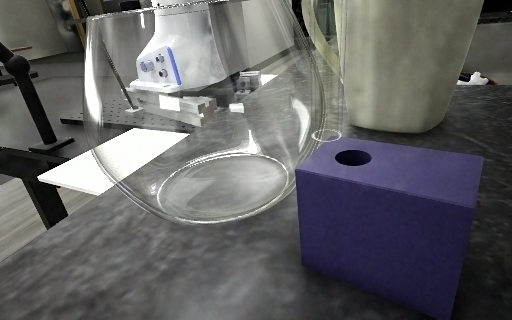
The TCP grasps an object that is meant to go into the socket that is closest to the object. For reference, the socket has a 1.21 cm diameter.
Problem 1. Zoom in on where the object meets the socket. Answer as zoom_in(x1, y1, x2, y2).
zoom_in(250, 30, 420, 200)
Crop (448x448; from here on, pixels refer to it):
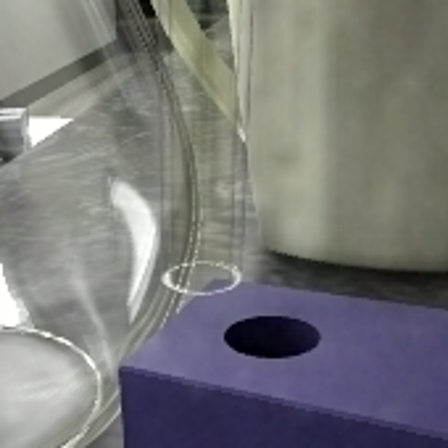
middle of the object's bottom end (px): (201, 277)
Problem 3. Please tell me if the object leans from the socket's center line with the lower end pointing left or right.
left
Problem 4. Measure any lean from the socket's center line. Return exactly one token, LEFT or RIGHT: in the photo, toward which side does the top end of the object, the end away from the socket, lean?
RIGHT
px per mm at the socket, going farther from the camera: 3.5
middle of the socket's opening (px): (271, 336)
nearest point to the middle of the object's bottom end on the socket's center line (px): (272, 274)
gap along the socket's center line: 9 mm
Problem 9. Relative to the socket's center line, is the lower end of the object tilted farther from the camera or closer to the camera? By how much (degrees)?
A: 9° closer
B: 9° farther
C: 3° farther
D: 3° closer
C
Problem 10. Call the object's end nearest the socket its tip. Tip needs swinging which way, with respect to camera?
Toward the camera.
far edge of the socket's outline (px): (269, 315)
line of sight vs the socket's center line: 63°
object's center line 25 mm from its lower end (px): (203, 78)
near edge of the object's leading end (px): (199, 296)
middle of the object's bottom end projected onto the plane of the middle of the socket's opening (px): (202, 338)
